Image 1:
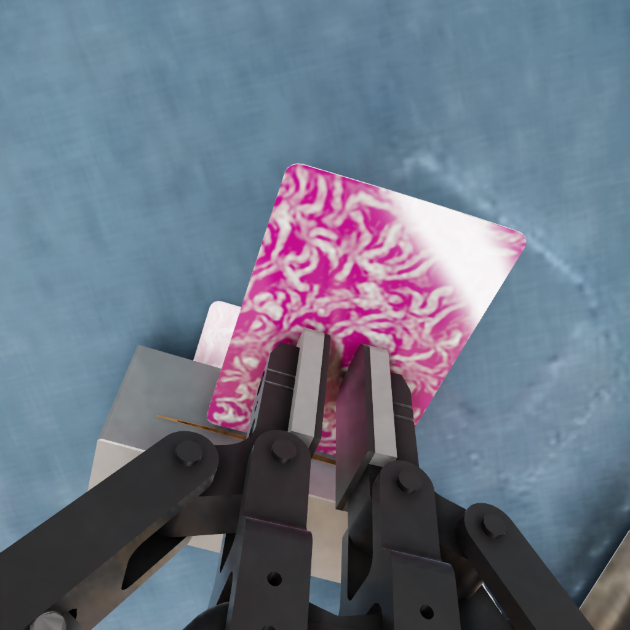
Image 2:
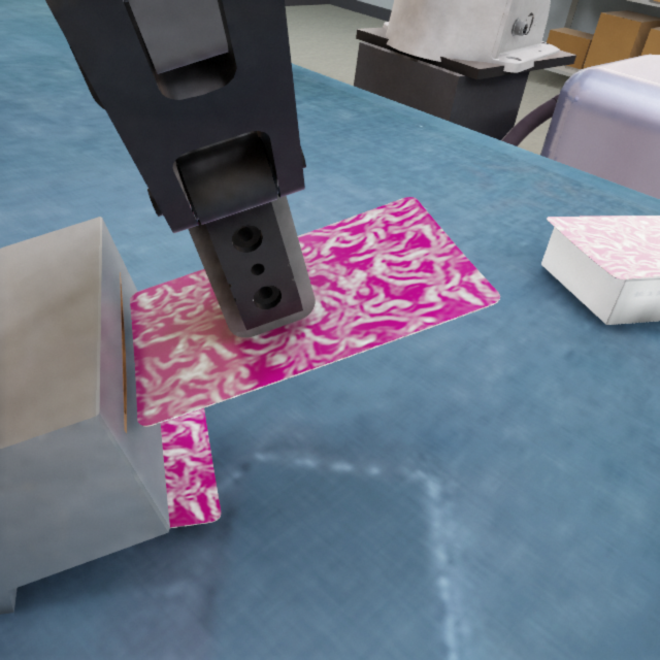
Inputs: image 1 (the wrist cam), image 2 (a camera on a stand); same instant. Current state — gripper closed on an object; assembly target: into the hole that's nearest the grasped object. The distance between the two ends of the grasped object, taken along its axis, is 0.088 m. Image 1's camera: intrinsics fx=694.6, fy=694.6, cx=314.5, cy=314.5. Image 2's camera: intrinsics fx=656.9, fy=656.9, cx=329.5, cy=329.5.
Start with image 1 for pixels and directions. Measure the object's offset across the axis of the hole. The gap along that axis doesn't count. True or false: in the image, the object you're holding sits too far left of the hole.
False
